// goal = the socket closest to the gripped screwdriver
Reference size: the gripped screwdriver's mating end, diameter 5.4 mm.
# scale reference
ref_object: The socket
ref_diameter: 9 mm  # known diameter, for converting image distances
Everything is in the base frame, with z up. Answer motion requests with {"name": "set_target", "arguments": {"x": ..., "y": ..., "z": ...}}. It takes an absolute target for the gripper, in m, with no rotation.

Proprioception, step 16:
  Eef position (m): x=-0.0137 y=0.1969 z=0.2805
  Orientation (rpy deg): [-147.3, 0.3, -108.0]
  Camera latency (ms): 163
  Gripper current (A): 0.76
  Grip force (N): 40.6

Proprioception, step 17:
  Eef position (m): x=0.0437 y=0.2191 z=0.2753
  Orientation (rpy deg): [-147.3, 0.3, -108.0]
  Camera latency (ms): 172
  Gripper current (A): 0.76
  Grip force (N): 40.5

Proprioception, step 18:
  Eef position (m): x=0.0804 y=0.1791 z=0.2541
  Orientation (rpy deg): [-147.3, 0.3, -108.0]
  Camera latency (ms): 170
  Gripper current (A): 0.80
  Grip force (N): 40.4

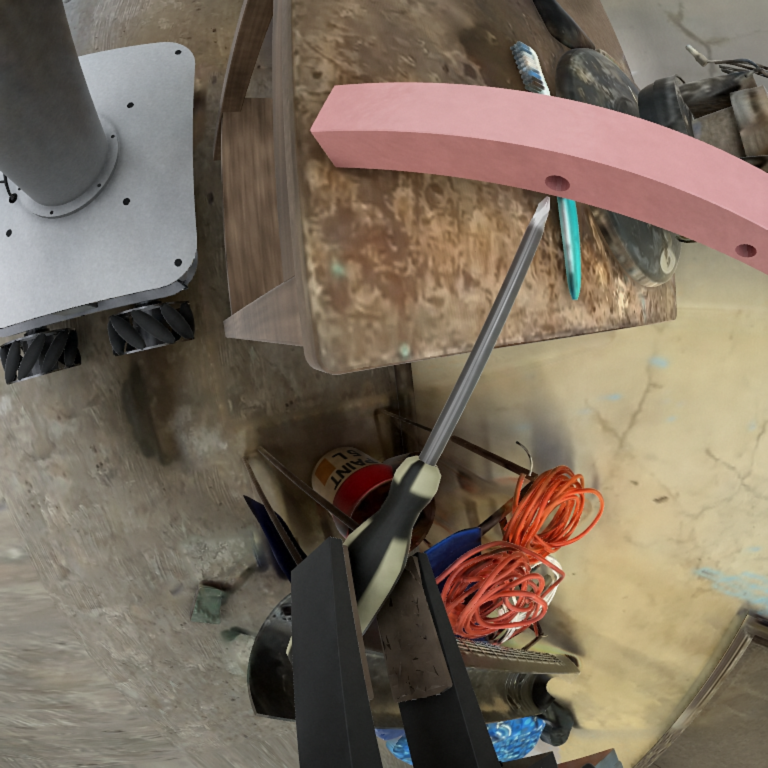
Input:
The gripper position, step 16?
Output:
x=-0.0137 y=0.1969 z=0.2805
